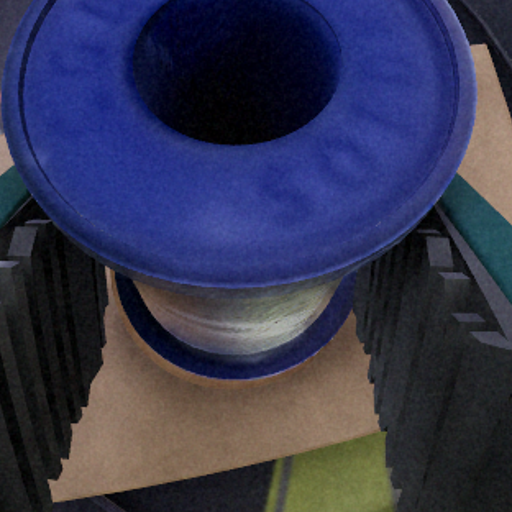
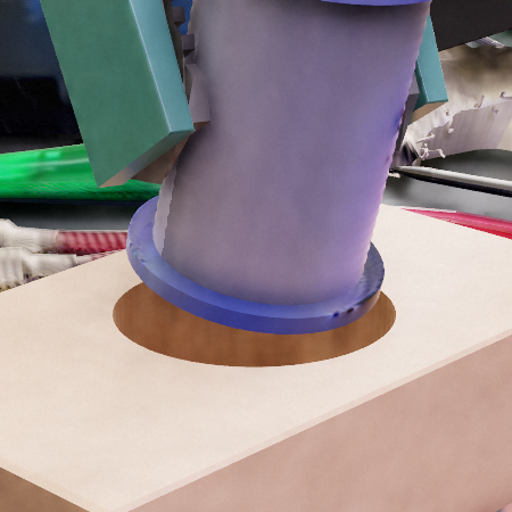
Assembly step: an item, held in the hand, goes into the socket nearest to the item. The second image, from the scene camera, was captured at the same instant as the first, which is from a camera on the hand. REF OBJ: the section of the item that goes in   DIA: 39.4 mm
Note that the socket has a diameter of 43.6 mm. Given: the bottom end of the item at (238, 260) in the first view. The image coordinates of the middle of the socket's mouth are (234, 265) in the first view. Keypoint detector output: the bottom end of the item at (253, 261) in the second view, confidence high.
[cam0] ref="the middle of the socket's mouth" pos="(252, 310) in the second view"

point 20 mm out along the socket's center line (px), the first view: (241, 253)
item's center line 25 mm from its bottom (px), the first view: (237, 192)
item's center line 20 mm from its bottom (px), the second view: (279, 144)
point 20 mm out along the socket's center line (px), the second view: (254, 185)
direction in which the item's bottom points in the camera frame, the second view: [-0.13, 0.79, 0.59]
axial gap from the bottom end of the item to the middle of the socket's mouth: 8.1 mm
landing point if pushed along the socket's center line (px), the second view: (252, 310)
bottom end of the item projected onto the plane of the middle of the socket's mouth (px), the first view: (235, 264)
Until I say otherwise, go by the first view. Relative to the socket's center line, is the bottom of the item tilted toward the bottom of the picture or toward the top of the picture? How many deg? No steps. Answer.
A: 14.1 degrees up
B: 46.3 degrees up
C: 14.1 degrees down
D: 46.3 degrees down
C
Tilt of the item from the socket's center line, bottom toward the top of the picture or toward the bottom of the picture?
down
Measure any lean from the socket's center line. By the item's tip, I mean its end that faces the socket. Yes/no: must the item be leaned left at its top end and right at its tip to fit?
no
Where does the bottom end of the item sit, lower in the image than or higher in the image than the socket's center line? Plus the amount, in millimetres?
higher, 0.1 mm
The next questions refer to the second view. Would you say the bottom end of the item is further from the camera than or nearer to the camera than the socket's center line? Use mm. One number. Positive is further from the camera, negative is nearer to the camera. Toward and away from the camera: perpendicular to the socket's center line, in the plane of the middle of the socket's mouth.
-0.2
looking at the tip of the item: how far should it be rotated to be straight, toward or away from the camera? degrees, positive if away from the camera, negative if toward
-10.0°
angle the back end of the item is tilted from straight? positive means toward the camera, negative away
+10.0°
